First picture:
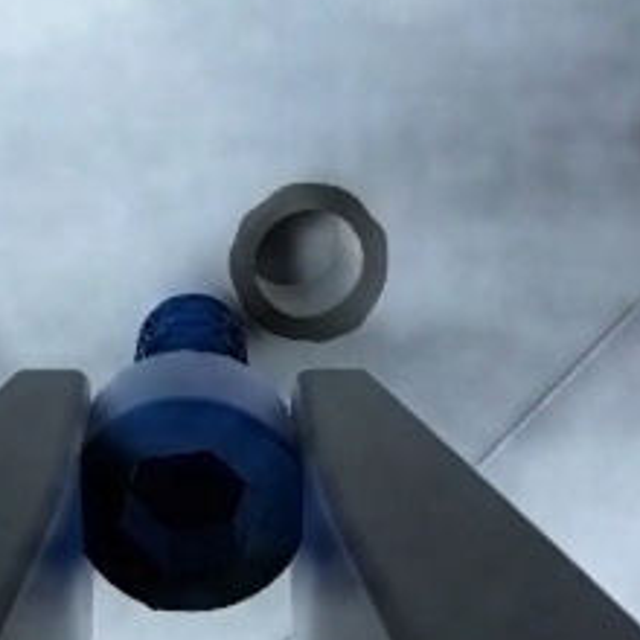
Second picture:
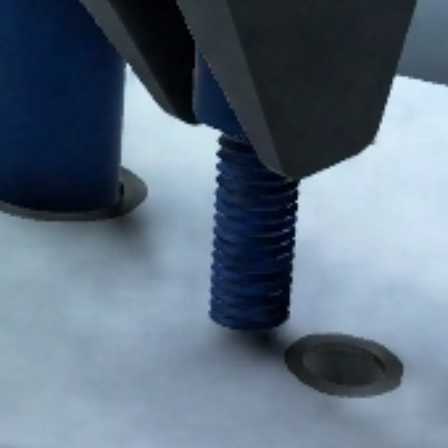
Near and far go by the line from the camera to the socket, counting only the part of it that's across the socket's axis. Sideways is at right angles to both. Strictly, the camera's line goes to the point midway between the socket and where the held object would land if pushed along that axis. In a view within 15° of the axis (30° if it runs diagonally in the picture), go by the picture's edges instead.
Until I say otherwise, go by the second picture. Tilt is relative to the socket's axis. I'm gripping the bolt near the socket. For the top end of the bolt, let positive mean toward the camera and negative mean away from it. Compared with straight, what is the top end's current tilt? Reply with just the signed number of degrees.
-3.2
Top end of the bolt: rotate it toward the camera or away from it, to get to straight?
Toward
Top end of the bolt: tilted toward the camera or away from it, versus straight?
Away
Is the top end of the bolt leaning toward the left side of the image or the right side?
Left side
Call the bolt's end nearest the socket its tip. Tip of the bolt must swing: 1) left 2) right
1
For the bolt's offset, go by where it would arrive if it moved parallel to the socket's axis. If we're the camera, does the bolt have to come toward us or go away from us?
toward us
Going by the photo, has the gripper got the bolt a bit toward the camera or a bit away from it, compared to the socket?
A bit away from the camera, 3.2 mm.
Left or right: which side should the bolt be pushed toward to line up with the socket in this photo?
right
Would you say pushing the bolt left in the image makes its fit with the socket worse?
Yes
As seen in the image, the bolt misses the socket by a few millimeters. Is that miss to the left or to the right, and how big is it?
To the left, 10.5 mm
